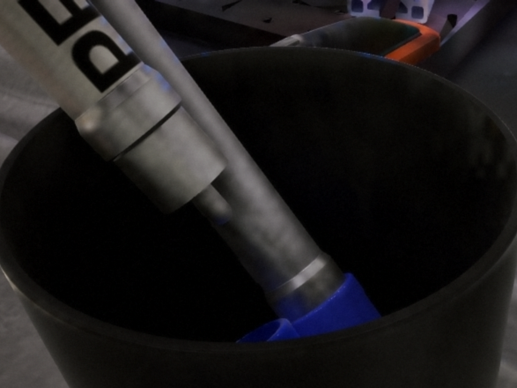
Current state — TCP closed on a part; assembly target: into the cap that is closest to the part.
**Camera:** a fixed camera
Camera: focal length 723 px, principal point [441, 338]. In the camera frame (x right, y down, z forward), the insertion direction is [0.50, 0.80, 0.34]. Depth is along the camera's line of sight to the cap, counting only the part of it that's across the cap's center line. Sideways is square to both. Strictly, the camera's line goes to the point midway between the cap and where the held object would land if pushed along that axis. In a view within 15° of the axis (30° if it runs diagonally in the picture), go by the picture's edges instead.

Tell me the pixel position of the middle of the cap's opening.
[245, 346]
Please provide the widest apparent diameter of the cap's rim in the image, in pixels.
84
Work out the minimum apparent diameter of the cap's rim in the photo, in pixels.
17
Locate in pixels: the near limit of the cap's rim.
[249, 354]
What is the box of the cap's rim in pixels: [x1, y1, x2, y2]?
[210, 321, 279, 371]
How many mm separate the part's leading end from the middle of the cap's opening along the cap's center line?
20.3 mm
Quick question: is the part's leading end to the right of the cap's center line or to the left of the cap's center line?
Right
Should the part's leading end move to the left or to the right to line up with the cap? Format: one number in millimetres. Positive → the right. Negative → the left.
-10.1
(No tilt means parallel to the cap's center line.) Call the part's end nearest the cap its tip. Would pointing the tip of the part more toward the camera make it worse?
No
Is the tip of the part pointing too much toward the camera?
No
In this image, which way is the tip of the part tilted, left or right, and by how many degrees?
Right, 8 degrees
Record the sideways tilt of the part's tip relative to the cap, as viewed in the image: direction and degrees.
Right, 8°
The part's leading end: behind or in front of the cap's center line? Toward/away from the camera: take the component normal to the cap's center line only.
In front
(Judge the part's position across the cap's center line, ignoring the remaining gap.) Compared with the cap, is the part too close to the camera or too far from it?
Too close
